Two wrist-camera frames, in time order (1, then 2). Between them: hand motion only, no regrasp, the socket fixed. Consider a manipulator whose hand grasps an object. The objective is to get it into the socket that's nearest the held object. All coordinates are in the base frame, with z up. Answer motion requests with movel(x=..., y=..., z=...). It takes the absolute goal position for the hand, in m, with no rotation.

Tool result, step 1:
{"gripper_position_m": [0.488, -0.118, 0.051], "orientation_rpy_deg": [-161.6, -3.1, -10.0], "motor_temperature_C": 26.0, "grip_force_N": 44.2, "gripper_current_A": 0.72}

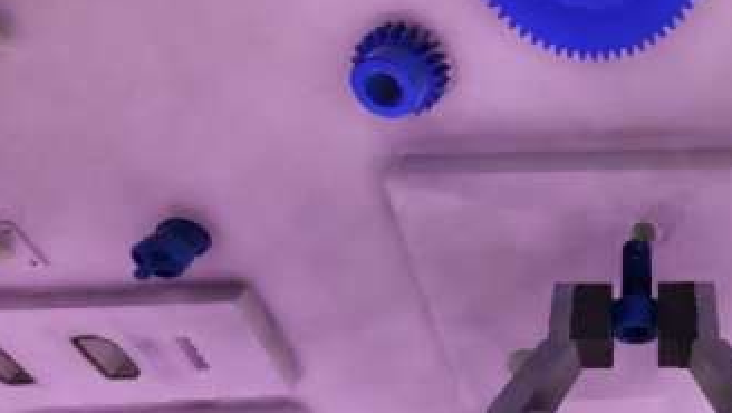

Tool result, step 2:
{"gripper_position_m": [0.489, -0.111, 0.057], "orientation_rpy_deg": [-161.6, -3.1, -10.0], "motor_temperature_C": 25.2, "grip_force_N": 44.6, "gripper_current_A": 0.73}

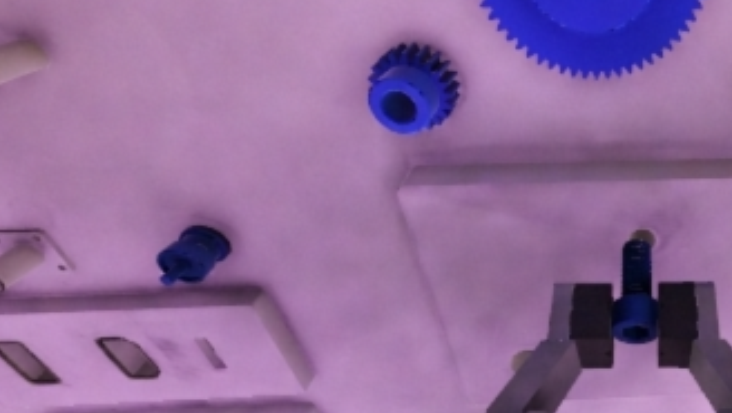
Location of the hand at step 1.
[0.488, -0.118, 0.051]

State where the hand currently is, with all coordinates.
[0.489, -0.111, 0.057]

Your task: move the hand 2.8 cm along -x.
movel(x=0.461, y=-0.111, z=0.057)

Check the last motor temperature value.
25.2 C
